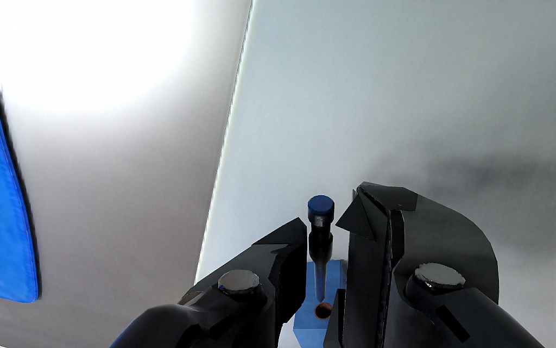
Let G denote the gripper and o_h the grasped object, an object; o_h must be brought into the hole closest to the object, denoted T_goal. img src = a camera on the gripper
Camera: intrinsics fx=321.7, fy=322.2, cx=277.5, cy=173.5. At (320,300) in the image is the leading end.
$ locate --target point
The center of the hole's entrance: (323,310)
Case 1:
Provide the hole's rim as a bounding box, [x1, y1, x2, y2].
[315, 303, 331, 318]

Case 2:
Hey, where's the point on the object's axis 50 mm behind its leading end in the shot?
(320,216)

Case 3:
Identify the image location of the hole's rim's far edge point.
(320,303)

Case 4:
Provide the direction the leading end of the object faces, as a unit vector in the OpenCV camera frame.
[0.08, 0.78, 0.62]

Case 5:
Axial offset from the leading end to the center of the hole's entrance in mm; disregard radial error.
7.1 mm

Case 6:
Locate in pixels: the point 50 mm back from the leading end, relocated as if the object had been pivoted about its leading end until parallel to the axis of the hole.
(286,209)

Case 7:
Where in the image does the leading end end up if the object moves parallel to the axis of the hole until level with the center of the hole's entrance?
(324,310)

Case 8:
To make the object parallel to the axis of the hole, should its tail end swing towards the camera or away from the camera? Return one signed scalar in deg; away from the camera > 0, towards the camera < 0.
9

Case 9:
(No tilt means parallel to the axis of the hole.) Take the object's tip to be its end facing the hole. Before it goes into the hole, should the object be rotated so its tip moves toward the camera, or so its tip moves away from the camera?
It should be rotated so its tip moves toward the camera.

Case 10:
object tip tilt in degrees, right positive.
-11

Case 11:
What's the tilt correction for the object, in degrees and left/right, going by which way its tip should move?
11° right
